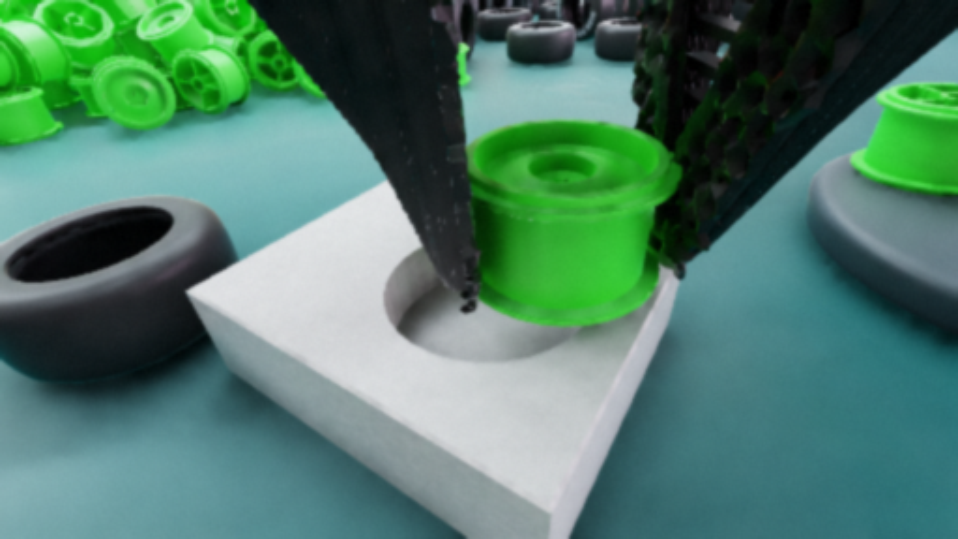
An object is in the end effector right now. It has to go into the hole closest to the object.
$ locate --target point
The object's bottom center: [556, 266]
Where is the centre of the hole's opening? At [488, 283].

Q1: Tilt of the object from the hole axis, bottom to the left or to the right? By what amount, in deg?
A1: 0 degrees
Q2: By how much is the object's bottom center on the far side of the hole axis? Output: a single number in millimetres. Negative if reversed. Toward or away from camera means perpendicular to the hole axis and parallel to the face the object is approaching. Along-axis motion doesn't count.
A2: 2.0
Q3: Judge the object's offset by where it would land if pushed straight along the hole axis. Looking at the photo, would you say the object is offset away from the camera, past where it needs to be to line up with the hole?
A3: Yes
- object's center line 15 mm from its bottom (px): [560, 191]
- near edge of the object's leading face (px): [562, 334]
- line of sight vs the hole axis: 52 degrees
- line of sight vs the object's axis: 54 degrees
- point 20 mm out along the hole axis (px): [484, 182]
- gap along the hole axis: 2.4 mm
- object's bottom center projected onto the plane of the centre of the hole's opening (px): [555, 277]
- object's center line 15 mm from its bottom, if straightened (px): [561, 191]
